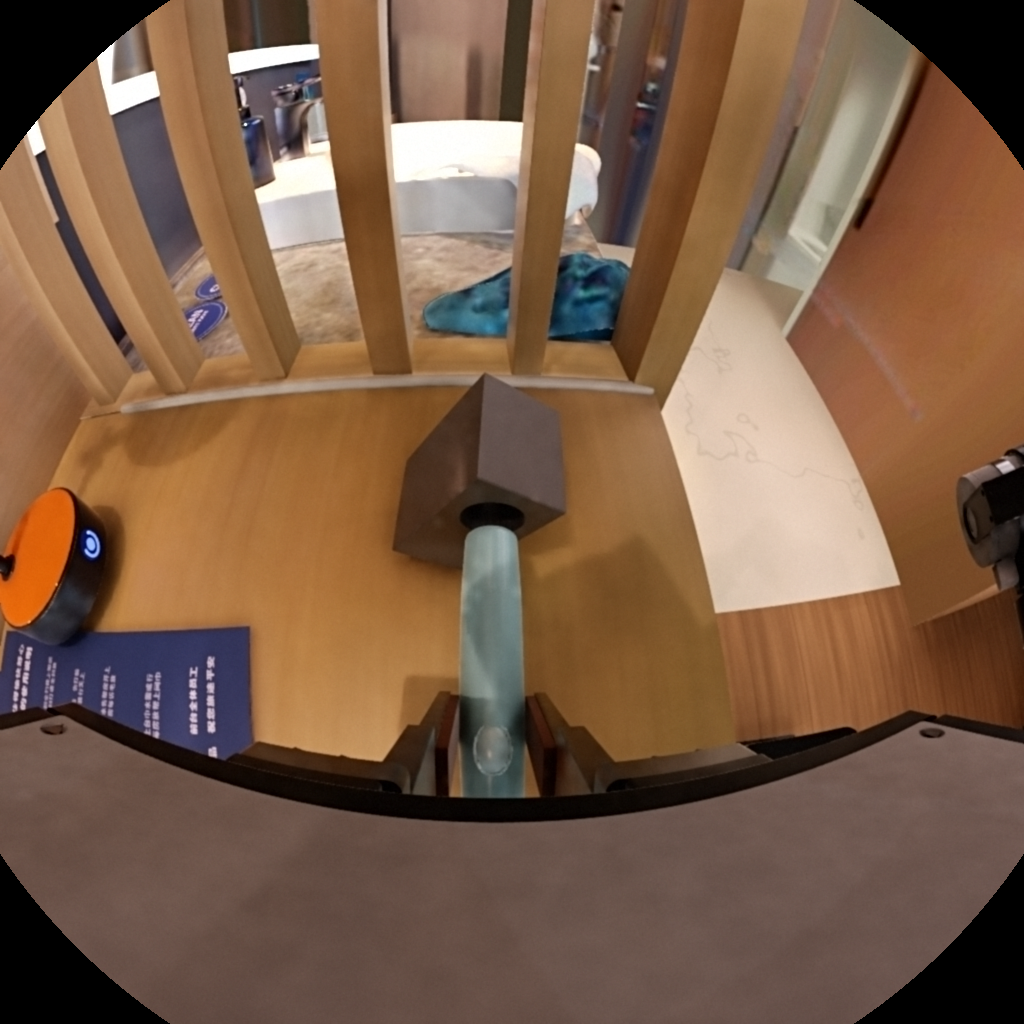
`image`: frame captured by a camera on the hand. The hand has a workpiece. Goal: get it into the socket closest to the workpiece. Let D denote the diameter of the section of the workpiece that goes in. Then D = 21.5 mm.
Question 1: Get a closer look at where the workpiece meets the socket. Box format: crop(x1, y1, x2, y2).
crop(280, 460, 600, 780)
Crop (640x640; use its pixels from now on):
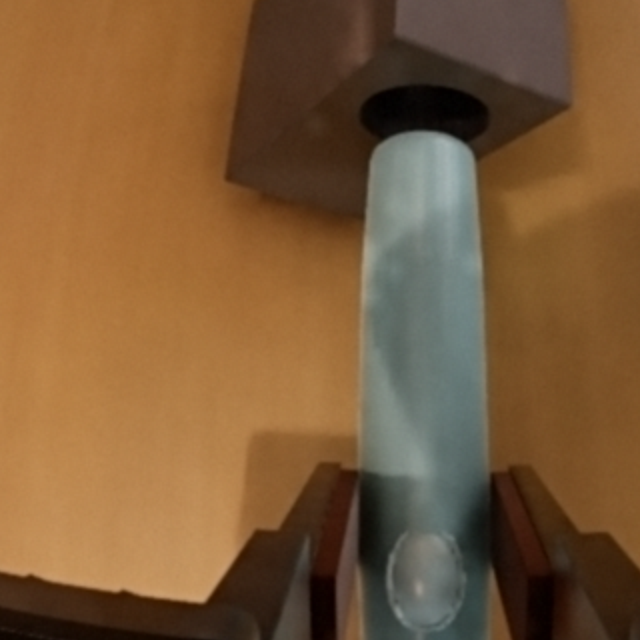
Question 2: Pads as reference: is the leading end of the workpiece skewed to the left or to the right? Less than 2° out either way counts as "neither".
neither
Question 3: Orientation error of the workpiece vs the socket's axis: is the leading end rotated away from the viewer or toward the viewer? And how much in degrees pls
0°
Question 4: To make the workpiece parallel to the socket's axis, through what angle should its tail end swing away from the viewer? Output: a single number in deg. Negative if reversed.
0
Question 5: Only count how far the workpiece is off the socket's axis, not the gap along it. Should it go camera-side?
No.
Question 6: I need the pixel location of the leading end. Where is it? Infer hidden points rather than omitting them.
[422, 149]
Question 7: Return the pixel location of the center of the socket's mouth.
[424, 118]
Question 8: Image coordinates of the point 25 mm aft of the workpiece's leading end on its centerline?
[422, 273]
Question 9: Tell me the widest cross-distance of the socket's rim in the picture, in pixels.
132
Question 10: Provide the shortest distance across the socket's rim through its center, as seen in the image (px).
63
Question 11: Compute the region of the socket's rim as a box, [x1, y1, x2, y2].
[359, 84, 491, 148]
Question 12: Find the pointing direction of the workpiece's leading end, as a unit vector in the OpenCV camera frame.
[-0.02, -0.87, 0.49]
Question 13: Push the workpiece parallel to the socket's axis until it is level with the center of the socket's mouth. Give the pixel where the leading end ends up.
[424, 111]
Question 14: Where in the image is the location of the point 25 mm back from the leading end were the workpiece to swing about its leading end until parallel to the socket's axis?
[418, 273]
